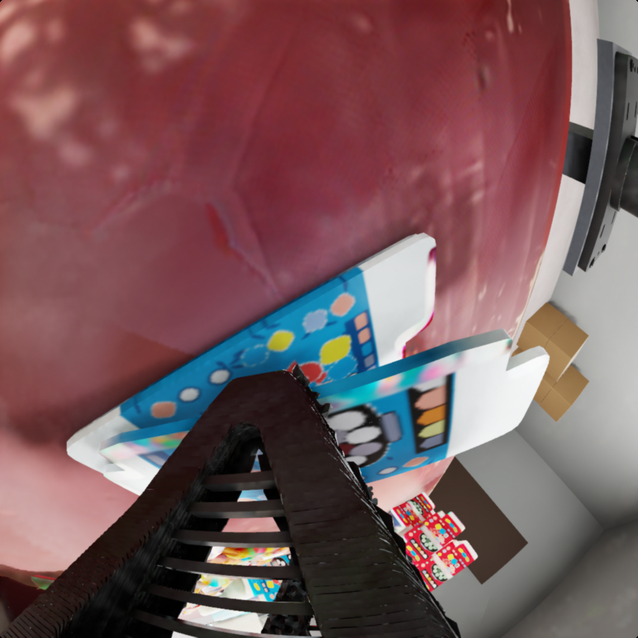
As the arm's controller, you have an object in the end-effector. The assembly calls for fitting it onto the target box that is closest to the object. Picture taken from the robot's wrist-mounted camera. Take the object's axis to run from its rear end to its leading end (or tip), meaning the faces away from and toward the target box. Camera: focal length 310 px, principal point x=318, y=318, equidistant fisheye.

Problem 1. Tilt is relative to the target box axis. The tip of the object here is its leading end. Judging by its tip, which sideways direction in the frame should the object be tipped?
Left

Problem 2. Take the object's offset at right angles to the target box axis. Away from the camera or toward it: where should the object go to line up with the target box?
Away from it

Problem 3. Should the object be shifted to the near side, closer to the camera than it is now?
No
